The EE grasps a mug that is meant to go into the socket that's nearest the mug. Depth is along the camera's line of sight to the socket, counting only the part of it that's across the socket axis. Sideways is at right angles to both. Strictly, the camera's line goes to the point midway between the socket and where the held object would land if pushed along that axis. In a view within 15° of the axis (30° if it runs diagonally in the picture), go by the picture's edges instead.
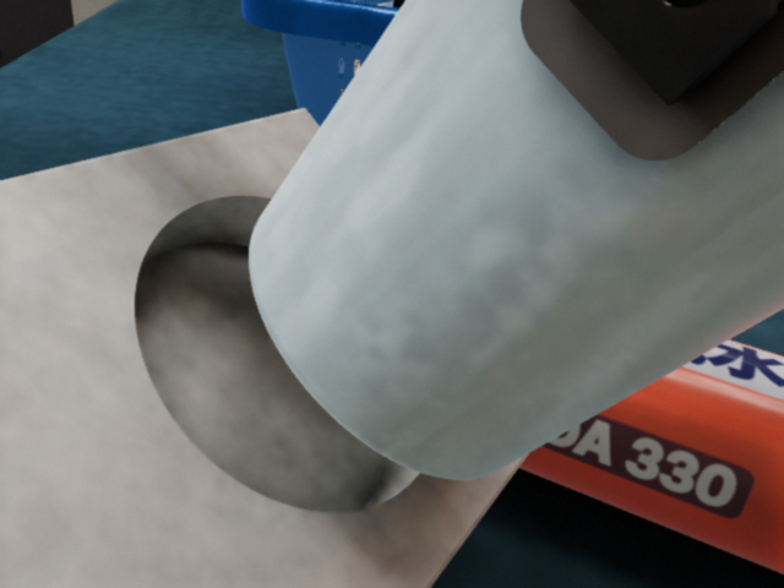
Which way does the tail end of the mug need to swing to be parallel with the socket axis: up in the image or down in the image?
down
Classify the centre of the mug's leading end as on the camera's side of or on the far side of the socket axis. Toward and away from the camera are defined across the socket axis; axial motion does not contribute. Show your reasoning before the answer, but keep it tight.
Leading end at (388, 332), socket at (307, 339)
Gap along the axis ≈ 11.9 mm
Pushed straight in, it lands at (352, 360)
Its miss has a component of 20.7 px away from the camera
Scale that way ≈ 3.69 px/mm
Offset = 20.7 / 3.69 = 5.6 mm
=> far side
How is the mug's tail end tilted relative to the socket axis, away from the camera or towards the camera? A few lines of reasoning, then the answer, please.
If it were straight, the mug would be seen about 49° from end-on
It's seen about 59° from end-on
Its tail end leans 59 - 49 = 10° away from the camera, so its leading end points towards the camera
=> away
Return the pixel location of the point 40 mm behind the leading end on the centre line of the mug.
(547, 184)
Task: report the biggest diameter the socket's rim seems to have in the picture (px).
355 px
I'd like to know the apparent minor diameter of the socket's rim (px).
260 px
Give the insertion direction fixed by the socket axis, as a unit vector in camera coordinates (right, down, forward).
[-0.60, 0.51, 0.62]
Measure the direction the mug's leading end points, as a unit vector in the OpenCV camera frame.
[-0.63, 0.61, 0.48]
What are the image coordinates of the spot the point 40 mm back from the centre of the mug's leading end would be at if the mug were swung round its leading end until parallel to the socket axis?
(545, 206)
